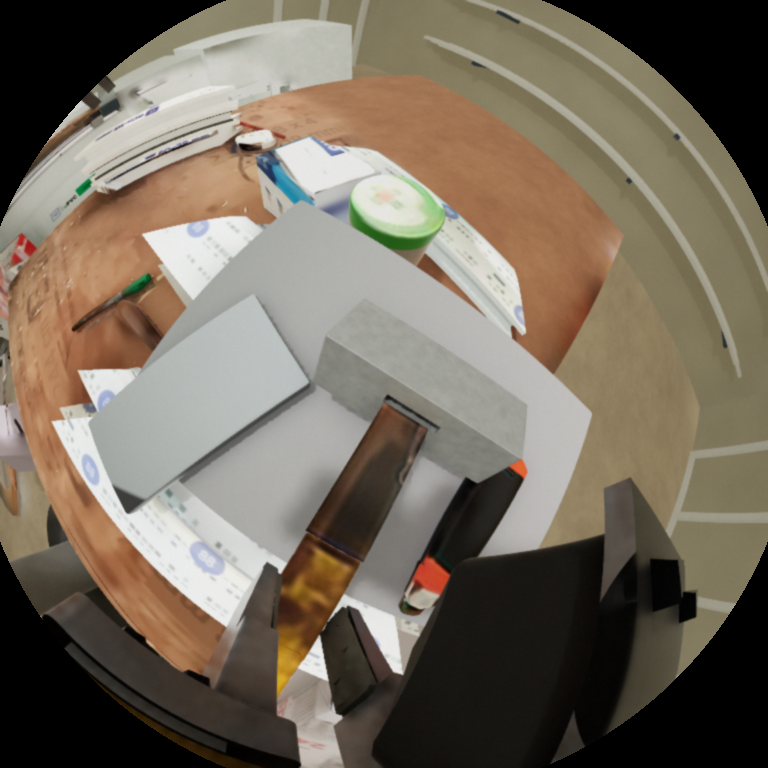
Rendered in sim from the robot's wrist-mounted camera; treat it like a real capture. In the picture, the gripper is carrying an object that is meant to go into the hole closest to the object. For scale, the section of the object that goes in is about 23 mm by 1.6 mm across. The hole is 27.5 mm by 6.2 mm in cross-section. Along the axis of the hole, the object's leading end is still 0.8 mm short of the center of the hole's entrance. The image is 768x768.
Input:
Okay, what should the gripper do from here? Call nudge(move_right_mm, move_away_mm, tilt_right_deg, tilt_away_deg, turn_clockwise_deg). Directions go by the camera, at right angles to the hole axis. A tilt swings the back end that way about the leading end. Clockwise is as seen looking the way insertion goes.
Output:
nudge(1.7, -1.6, 1, -5, 1)
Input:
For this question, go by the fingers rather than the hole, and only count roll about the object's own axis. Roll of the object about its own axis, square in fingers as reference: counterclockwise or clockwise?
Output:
Counterclockwise
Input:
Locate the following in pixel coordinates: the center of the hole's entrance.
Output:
[411, 414]
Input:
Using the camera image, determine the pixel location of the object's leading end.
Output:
[406, 416]
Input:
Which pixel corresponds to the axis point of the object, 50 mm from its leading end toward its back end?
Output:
[351, 517]
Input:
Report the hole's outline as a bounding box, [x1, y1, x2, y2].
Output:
[382, 394, 441, 434]
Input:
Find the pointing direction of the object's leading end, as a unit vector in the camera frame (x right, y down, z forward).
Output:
[0.43, -0.67, 0.60]
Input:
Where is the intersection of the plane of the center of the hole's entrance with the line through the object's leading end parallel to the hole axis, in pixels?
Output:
[406, 415]
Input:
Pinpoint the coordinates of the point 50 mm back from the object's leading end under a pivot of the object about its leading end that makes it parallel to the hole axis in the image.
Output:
[354, 516]
